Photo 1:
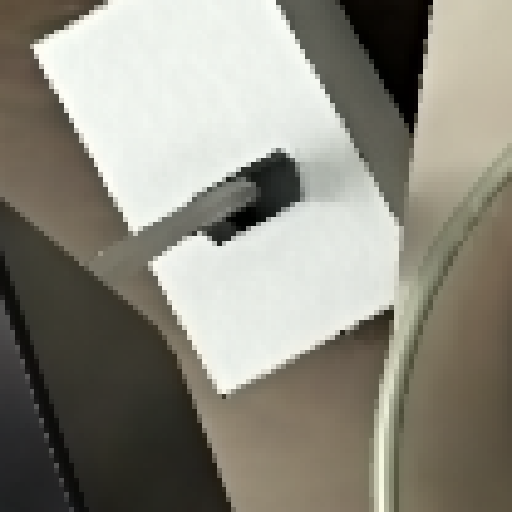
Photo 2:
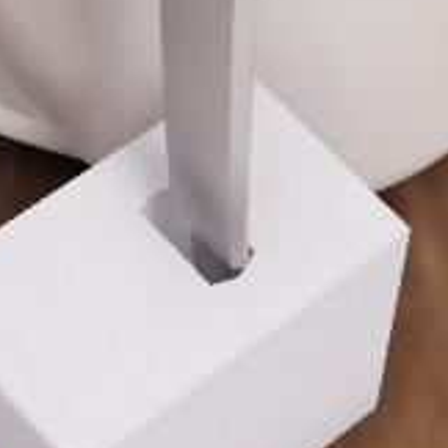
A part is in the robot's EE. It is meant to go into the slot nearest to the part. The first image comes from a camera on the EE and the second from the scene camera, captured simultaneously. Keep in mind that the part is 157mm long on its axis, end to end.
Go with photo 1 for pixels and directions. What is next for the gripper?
Tilt the part's rear end 2 degrees left and 3 degrees up in the image, pivoting on its leading end. Shift the part 3 mm right. Then slide it straight in.
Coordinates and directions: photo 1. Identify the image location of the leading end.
(218, 207)
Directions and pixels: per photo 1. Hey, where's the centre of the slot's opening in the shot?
(247, 198)
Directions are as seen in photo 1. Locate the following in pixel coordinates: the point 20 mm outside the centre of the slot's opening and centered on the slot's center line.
(206, 208)
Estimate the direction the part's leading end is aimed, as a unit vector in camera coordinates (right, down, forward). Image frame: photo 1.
[0.20, -0.11, 0.97]
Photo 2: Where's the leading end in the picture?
(211, 237)
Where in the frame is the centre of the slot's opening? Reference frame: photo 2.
(198, 232)
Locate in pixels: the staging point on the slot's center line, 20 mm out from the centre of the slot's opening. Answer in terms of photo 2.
(189, 95)
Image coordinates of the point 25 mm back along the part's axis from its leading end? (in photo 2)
(216, 41)
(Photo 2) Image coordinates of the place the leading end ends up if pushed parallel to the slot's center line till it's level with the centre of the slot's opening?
(212, 253)
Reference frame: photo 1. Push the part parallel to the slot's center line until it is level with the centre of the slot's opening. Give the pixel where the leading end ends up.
(223, 206)
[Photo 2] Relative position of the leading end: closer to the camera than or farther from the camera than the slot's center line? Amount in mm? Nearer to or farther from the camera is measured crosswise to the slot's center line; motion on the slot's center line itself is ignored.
Closer, 2 mm
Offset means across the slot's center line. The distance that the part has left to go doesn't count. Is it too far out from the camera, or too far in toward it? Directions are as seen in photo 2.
Too far in toward the camera, 2 mm.
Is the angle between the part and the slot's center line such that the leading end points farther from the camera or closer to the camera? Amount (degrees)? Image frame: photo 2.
Closer, 3 degrees
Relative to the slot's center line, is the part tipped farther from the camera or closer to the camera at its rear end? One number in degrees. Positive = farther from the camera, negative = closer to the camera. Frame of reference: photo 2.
3
